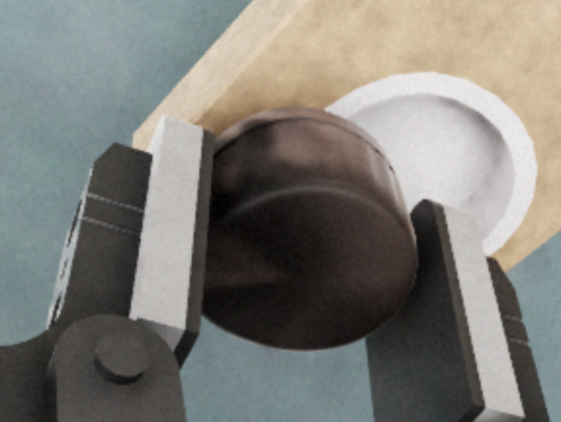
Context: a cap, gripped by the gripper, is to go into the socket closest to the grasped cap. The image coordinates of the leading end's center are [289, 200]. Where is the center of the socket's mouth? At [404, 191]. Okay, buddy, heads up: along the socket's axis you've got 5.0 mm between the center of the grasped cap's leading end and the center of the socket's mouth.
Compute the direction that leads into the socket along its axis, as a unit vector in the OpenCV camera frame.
[-0.05, -0.66, 0.75]
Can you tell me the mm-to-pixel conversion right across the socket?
6.8
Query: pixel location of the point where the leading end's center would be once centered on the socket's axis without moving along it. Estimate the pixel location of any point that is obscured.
[409, 211]
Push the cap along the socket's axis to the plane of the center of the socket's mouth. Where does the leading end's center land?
[287, 179]
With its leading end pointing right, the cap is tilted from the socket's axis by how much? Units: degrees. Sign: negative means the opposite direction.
-0.9
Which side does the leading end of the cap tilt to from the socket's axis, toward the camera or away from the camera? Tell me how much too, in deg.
away, 1.0 deg
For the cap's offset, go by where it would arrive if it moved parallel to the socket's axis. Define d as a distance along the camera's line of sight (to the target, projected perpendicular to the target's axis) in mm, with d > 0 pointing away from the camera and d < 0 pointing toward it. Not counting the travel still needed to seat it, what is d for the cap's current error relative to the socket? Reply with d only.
-6
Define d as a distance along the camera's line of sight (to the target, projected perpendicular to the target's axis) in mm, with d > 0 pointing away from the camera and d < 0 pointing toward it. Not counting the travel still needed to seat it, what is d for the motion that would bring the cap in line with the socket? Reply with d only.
6
